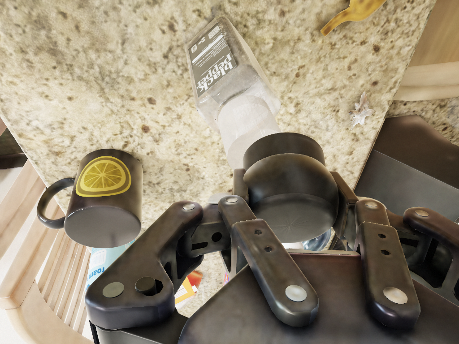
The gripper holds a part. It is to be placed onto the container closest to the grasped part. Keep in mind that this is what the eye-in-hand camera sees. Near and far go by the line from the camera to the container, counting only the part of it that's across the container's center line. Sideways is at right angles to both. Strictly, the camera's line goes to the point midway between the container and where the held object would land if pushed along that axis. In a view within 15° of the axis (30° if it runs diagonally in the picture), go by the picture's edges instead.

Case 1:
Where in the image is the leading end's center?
(282, 161)
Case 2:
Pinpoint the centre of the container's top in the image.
(257, 153)
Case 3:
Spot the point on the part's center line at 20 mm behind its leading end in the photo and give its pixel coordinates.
(285, 188)
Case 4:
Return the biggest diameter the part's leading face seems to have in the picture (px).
81
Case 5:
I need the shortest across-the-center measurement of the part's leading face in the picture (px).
54
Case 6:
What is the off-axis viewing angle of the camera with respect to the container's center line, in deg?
44.1
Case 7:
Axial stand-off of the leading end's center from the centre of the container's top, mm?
23.7 mm
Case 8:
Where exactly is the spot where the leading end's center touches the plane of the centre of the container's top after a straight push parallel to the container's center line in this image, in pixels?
(271, 137)
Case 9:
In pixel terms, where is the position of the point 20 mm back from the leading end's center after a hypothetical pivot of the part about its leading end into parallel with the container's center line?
(293, 186)
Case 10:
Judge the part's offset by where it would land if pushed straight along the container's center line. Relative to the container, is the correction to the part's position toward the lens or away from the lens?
Away from the lens
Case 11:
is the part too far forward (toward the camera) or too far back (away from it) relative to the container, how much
too far forward, 8.7 mm
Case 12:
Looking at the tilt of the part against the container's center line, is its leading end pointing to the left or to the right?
right
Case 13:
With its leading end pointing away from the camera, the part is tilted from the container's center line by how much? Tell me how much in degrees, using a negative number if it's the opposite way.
0.0
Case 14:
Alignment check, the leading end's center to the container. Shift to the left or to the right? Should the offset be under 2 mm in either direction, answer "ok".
left
